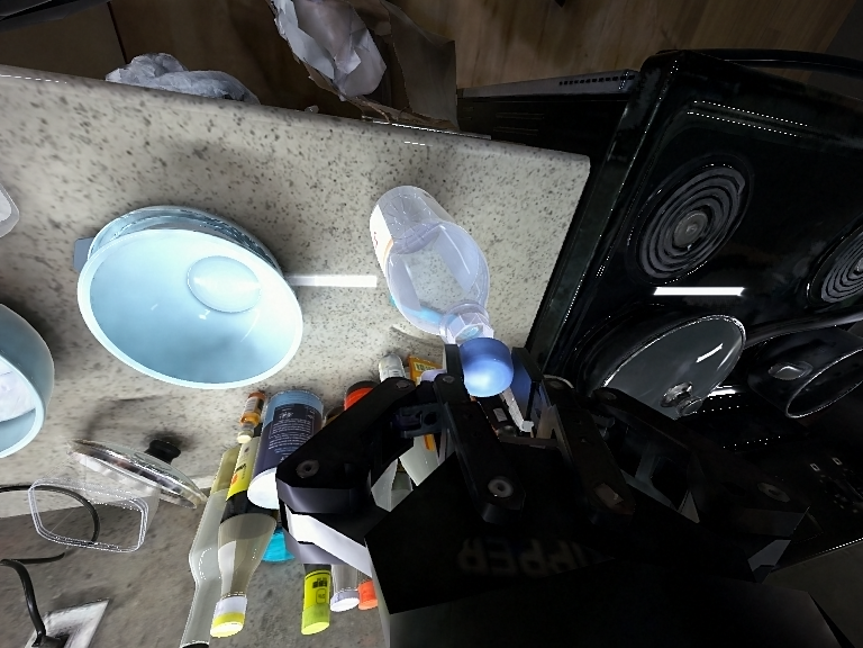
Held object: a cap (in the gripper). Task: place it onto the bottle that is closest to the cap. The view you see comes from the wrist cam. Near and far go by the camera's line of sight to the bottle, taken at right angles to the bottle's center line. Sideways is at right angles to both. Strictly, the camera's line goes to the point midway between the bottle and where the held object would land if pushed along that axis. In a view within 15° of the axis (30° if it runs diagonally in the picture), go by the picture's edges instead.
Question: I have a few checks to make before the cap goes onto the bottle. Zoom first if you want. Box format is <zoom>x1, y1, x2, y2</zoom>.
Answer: <zoom>430, 300, 550, 420</zoom>
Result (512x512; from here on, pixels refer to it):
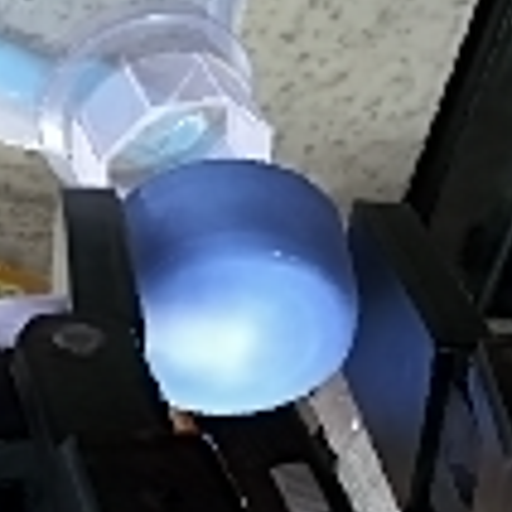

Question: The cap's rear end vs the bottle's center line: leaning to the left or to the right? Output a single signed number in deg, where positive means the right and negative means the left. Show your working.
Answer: Leading end at (220, 251)
10 mm back along its center line: (228, 306)
If it were straight, that would be at (249, 303)
The difference has a component of 19.6 px to the left
At about 8.04 px/mm, that's 19.6 / 8.04 = 2.4 mm
Its rear end leans asin(2.4 / 10) = 14° that way, so its leading end points to the right
Answer: -14

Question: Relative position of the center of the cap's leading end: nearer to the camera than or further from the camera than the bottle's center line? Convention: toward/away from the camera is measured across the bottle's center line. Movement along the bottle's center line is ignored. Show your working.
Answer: Leading end at (220, 251), bottle at (184, 175)
Gap along the axis ≈ 12.6 mm
Pushed straight on, it lands at (187, 192)
Its miss has a component of 16.3 px further from the camera
Scale that way ≈ 5.3 px/mm
Offset = 16.3 / 5.3 = 3.1 mm
Answer: further
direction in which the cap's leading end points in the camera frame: [0.02, -0.60, 0.80]
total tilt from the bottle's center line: 15 degrees
